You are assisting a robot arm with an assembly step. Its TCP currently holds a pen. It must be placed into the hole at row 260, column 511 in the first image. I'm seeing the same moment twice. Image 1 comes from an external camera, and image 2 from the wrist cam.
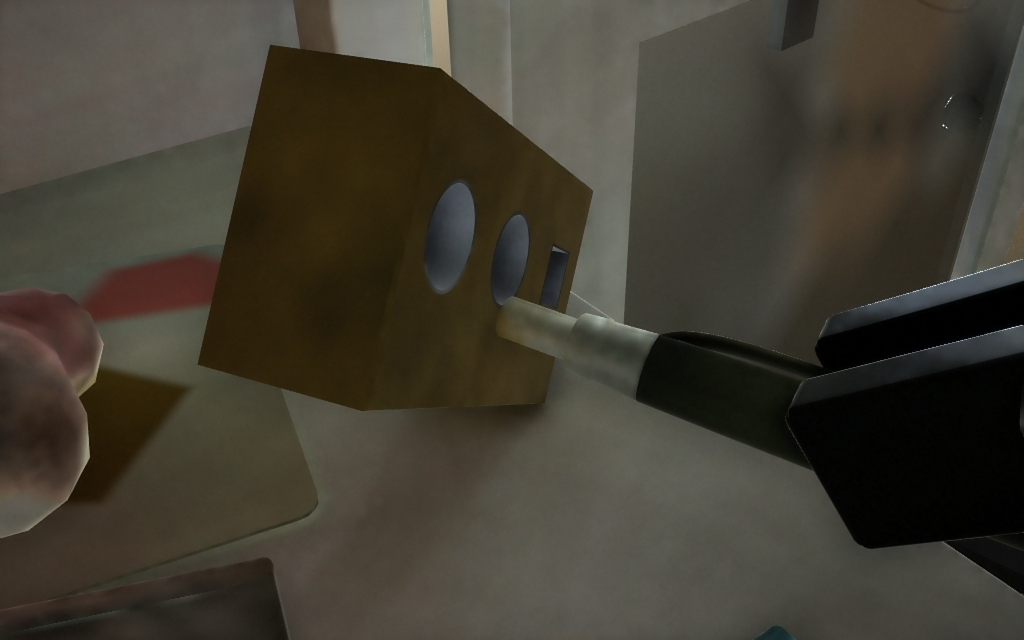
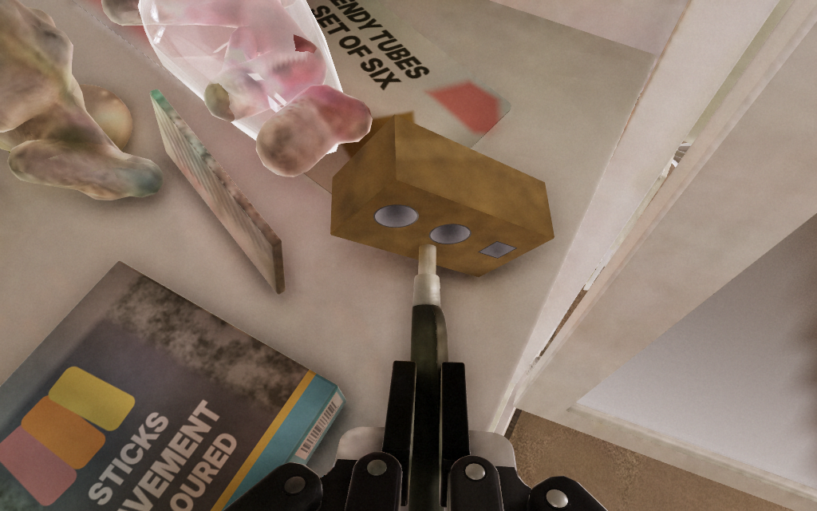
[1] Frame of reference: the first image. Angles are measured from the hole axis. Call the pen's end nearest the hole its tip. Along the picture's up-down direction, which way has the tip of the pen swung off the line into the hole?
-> Upward

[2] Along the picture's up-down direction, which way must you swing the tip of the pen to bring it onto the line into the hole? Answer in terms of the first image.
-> Downward

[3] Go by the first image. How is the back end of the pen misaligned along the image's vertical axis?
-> Tilted down

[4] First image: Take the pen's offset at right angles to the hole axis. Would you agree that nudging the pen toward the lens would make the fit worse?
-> Yes

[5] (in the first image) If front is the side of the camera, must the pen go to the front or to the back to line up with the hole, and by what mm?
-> To the back, 4.0 mm.

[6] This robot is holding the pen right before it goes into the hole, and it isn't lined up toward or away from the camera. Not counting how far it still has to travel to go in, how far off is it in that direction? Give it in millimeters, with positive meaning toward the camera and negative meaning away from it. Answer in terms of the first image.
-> +4.0 mm

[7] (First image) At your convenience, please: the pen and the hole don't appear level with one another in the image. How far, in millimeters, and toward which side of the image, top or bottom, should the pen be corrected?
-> Toward the top, 8.1 mm

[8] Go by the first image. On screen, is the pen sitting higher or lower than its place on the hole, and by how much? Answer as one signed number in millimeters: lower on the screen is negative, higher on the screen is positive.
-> -8.1 mm

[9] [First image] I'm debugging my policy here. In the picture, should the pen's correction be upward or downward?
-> Upward
